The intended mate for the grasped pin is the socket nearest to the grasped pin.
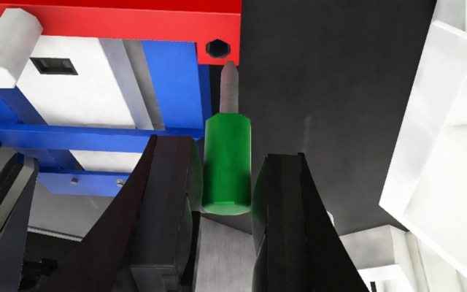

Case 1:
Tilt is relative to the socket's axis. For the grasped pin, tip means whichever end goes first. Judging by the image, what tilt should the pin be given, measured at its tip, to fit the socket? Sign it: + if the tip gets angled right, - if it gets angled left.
2°

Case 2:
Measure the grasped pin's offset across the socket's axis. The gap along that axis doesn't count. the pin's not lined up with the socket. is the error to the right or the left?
to the right

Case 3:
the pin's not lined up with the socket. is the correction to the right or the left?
to the left

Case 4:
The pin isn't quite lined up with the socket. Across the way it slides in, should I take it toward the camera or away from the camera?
away

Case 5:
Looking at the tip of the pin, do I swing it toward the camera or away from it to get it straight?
Away

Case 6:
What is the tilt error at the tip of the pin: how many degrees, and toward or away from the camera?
7° toward the camera
